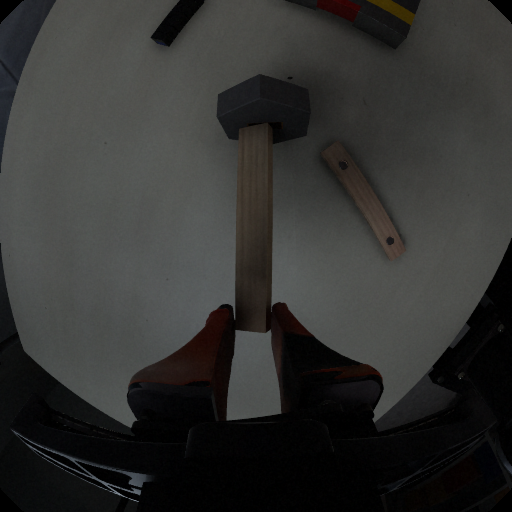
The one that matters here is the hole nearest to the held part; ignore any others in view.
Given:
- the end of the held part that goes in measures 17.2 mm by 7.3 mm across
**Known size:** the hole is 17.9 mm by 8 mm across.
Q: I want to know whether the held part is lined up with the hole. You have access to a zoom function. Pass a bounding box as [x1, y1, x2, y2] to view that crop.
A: [200, 90, 360, 250]
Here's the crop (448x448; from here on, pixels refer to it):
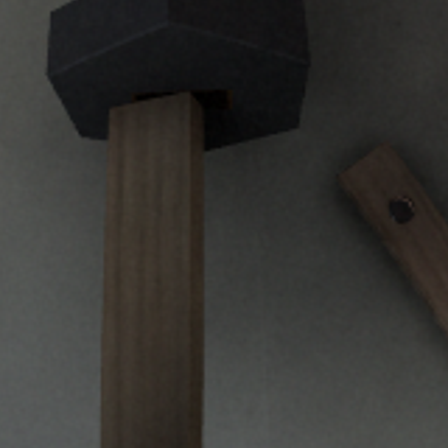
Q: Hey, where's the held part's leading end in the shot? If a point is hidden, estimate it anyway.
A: (155, 106)
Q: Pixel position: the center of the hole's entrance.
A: (182, 101)
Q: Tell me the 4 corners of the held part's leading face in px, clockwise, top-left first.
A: (108, 107), (189, 89), (203, 107), (125, 122)
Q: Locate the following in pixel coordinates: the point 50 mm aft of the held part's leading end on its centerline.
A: (153, 353)
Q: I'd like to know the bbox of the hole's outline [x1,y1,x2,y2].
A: [134, 90, 228, 112]
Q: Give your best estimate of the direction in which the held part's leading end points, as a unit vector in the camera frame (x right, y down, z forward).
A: [0.01, -1.00, -0.01]
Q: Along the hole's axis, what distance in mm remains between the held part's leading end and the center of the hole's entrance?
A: 1.3 mm
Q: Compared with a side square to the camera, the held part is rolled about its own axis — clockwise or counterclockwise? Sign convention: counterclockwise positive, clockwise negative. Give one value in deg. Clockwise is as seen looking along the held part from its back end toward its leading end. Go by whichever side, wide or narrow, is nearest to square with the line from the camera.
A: 25.1
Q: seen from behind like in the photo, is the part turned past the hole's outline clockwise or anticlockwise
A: anticlockwise
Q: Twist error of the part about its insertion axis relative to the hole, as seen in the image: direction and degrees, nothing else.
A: counterclockwise 17.9°
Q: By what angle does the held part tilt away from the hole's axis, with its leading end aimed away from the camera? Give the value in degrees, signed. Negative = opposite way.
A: 1.4
